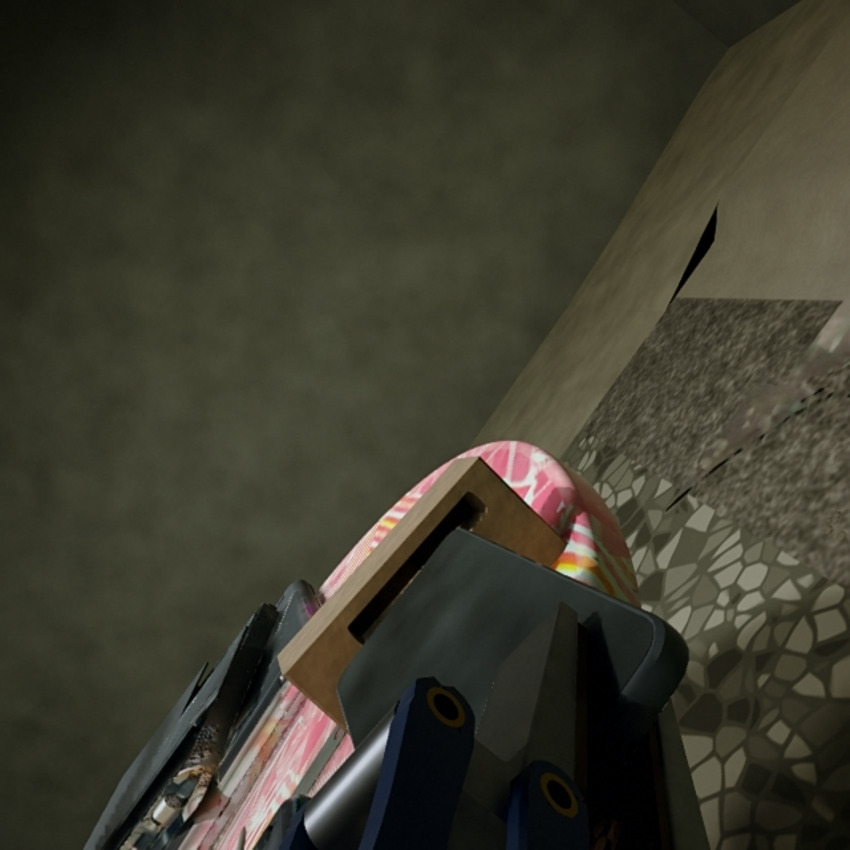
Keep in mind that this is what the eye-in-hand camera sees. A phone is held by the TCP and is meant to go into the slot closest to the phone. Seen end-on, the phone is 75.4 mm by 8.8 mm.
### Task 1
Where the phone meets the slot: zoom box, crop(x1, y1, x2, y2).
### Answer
crop(210, 350, 610, 750)
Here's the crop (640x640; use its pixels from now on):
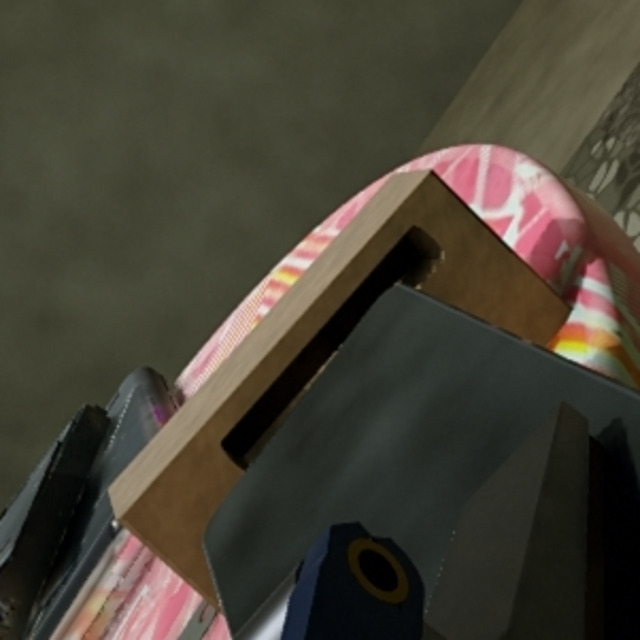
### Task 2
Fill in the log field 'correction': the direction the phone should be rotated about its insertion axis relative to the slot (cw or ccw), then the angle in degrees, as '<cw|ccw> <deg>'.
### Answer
cw 5
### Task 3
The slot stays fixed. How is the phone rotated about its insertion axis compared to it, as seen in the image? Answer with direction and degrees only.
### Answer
counterclockwise 5 degrees
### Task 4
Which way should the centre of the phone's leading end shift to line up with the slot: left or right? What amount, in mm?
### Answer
Right, 15.1 mm
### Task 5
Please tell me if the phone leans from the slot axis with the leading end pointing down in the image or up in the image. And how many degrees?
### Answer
Up, 4 degrees
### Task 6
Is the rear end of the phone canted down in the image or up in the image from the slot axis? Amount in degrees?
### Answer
Down, 4 degrees
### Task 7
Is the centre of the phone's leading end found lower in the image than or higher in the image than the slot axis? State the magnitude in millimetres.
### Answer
Lower, 11.4 mm
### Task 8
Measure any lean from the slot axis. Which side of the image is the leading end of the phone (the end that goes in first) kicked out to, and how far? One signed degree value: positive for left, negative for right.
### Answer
-2°
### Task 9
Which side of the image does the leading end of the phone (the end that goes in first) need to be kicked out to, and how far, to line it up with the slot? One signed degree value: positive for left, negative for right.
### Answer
2°
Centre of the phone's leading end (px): (309, 412)
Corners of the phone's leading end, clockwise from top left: (382, 289), (408, 310), (234, 540), (206, 519)
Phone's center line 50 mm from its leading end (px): (355, 468)
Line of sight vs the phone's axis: 16 degrees
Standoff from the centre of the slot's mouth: 34.9 mm
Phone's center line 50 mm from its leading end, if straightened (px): (365, 451)
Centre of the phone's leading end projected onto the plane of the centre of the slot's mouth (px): (280, 392)
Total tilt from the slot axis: 4 degrees
